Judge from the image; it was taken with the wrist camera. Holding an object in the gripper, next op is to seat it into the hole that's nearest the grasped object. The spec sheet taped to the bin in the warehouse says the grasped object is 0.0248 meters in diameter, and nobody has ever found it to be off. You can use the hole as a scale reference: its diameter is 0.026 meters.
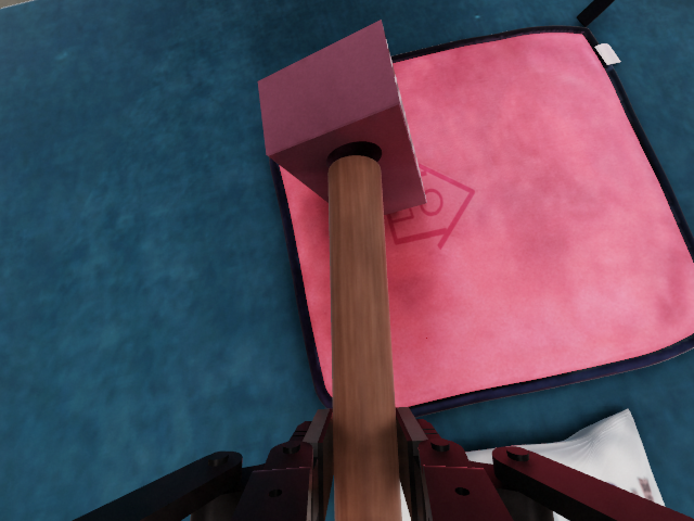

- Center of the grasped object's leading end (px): (354, 167)
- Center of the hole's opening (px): (354, 158)
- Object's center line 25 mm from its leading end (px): (356, 217)
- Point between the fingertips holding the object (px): (364, 440)
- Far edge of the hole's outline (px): (356, 172)
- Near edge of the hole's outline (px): (351, 142)
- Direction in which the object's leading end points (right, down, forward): [-0.03, -0.98, 0.20]
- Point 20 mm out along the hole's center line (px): (361, 199)
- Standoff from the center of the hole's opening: 2.3 mm
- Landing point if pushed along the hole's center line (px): (353, 163)
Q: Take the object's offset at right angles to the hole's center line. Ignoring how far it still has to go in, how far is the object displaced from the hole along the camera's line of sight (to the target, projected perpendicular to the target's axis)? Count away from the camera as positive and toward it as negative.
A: +3.6 mm
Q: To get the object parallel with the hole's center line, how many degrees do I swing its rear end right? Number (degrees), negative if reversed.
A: 7.3
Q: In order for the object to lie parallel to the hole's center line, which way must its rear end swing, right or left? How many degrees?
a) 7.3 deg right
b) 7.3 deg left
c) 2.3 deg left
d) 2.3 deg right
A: a
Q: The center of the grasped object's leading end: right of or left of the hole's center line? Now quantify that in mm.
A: 0.7 mm left
